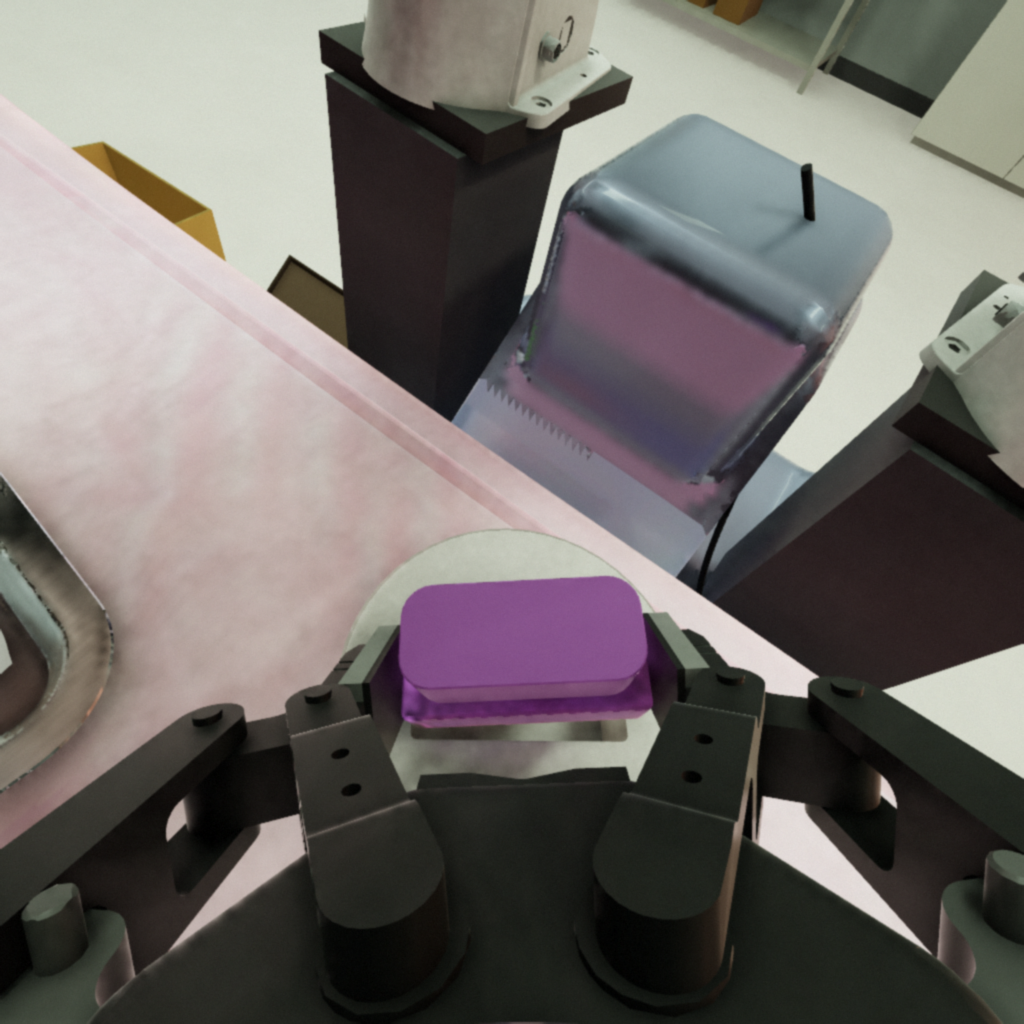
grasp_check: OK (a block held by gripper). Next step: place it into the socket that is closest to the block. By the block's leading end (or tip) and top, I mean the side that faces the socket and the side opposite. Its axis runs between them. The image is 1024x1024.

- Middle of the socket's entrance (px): (521, 683)
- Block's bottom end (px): (525, 665)
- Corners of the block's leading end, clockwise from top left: (419, 618), (628, 607), (643, 718), (414, 728)
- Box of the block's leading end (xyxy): [414, 607, 643, 728]
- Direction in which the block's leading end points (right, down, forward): [0.05, 0.46, 0.89]
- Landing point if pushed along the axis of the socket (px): (517, 676)
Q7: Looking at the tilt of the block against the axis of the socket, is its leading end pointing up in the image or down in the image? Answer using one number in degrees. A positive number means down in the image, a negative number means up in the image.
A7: -4
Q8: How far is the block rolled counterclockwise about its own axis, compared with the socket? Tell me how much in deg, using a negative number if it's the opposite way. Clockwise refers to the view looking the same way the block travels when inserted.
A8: +1
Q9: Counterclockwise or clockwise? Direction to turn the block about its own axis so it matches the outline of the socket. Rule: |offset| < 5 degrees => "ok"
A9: ok
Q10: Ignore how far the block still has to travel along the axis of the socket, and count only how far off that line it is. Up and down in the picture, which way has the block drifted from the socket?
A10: Up
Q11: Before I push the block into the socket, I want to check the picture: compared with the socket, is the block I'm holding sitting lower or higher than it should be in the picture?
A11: higher
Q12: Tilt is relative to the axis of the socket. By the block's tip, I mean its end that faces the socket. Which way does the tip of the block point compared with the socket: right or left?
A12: Right
